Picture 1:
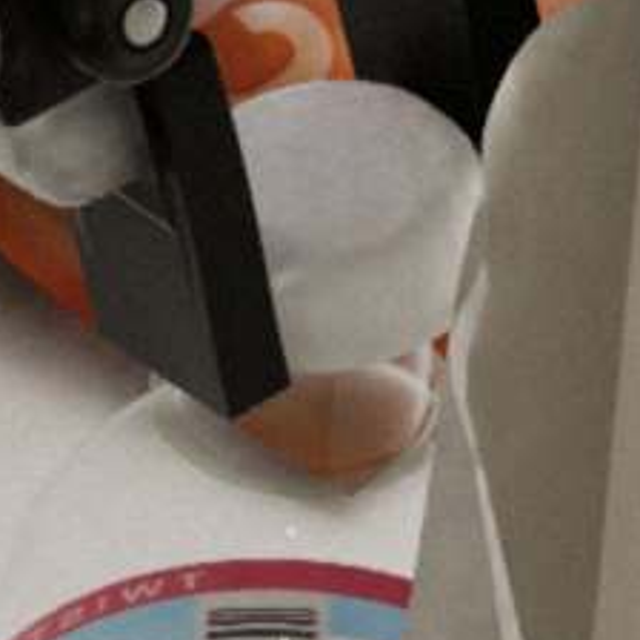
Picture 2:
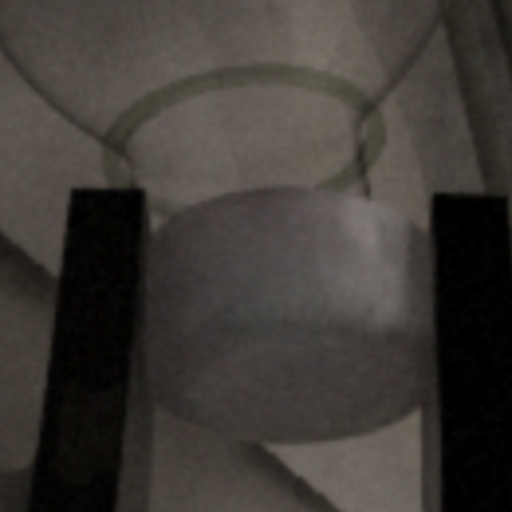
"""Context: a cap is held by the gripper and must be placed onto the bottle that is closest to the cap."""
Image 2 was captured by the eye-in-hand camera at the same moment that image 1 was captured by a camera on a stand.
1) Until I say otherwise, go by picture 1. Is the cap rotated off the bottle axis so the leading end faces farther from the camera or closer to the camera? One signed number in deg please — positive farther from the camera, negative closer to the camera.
1
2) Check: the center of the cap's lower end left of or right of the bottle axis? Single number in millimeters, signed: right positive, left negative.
2.4
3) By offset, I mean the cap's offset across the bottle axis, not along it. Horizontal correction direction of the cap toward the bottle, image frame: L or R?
L
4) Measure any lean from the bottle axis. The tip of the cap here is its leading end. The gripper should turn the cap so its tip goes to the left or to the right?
So the tip goes to the left.
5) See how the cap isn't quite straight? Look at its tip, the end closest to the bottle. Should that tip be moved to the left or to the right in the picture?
Left
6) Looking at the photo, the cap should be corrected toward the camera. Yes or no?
Yes
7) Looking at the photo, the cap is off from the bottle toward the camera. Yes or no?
No
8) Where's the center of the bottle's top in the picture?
(308, 302)
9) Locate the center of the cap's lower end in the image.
(337, 272)
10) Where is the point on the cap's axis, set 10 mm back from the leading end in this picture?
(323, 184)
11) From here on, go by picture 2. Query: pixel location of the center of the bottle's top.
(257, 247)
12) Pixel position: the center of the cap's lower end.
(289, 271)
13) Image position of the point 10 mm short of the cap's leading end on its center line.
(288, 367)
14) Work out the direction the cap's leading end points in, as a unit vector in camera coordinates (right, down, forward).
[0.03, -0.80, 0.61]
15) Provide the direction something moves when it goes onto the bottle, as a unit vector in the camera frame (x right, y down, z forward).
[-0.12, -0.84, 0.53]
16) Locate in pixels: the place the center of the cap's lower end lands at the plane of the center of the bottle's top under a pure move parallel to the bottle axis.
(286, 247)
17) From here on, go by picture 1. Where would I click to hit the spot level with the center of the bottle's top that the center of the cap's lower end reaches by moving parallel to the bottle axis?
(336, 295)
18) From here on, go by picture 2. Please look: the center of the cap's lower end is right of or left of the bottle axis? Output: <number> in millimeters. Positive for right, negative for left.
2.6
